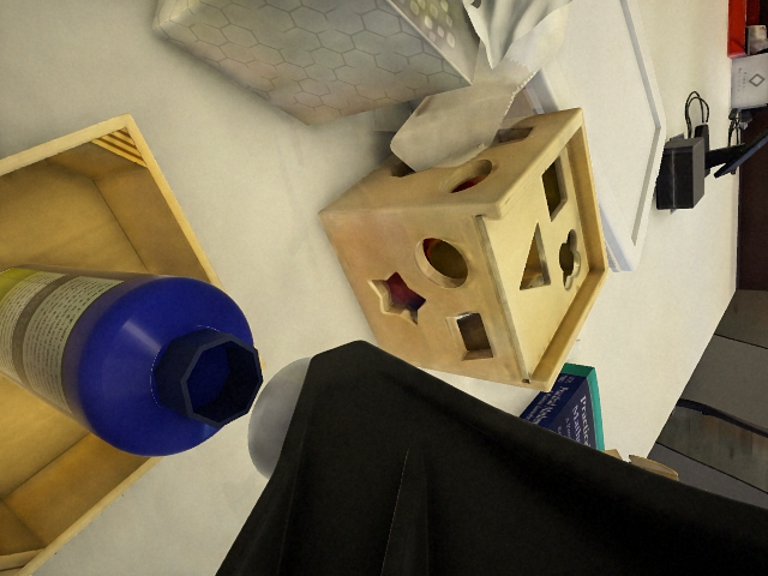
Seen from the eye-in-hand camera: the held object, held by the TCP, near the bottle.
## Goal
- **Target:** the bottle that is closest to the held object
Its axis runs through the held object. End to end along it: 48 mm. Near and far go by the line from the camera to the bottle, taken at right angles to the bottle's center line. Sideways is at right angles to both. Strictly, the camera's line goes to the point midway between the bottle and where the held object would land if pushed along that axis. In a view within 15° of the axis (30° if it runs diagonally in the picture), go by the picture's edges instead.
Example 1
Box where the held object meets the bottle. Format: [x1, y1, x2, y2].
[150, 250, 420, 520]
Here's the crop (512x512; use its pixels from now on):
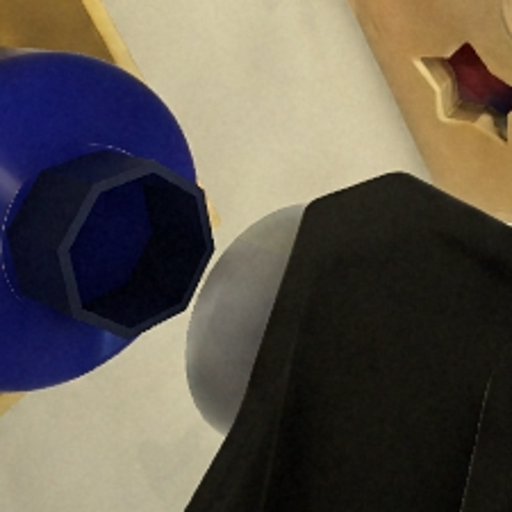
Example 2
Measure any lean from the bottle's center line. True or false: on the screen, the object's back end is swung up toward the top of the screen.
False
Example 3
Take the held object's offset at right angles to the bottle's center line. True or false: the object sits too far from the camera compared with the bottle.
True
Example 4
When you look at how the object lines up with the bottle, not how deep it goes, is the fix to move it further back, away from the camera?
No
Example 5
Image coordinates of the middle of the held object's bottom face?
x=289, y=321
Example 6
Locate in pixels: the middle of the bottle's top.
x=142, y=250
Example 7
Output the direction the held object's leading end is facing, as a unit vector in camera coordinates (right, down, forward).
[-0.72, -0.11, 0.68]
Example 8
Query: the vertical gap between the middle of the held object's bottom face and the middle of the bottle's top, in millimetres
25
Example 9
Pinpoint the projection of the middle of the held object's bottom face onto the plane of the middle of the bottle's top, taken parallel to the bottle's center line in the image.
x=168, y=280
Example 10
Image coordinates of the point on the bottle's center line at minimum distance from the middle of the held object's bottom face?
x=262, y=288
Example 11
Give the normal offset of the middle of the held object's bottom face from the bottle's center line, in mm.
6
